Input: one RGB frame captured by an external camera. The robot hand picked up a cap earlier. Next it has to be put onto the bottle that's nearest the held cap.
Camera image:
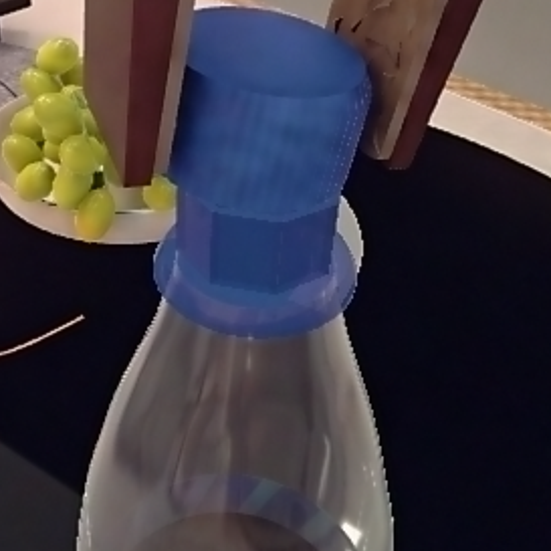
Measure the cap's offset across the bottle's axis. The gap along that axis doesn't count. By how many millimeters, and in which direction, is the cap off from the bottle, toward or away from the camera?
1 mm away from the camera

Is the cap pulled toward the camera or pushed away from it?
pushed

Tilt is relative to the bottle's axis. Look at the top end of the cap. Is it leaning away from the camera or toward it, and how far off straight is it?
Toward the camera, 3 degrees

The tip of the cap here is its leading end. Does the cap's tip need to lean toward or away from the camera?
It needs to lean toward the camera.

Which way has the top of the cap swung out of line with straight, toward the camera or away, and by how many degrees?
Toward the camera, 3°

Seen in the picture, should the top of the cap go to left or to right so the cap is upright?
left

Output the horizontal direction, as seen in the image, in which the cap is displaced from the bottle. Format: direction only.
left

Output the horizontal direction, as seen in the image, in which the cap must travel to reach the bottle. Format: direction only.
right
